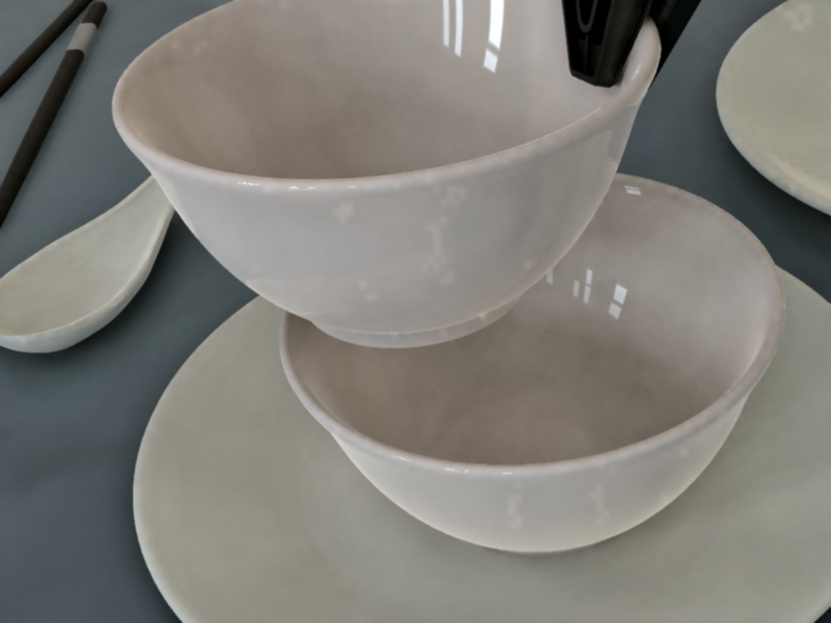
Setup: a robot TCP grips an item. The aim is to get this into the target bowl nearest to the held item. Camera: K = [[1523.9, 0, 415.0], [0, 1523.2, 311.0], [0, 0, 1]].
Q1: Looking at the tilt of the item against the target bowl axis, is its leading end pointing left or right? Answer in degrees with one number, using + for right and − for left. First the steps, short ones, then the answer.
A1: Leading end at (413,285)
50 mm back along its center line: (386,78)
If it were straight, that would be at (382,87)
The difference has a component of 4.2 px right
At about 4.89 px/mm, that's 4.2 / 4.89 = 0.9 mm
Its rear end leans asin(0.9 / 50) = 1° that way, so its leading end points left
Final answer: -1

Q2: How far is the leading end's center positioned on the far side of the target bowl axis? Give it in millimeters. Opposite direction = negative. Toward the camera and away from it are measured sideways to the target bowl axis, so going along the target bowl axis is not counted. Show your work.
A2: Leading end at (413,285), target bowl at (527,300)
Gap along the axis ≈ 5.4 mm
Pushed straight in, it lands at (417,305)
Its miss has a component of 9.8 px farther from the camera
Scale that way ≈ 2.66 px/mm
Offset = 9.8 / 2.66 = 3.7 mm
Final answer: 3.7

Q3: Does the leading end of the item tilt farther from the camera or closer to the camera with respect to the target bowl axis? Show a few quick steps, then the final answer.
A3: If it were straight, the item would be seen about 54° from end-on
It's seen about 59° from end-on
Its rear end leans 59 - 54 = 5° farther from the camera, so its leading end points closer to the camera
Final answer: Closer

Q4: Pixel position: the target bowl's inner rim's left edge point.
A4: (290,331)

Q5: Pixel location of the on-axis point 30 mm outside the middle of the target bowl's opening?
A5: (515,186)
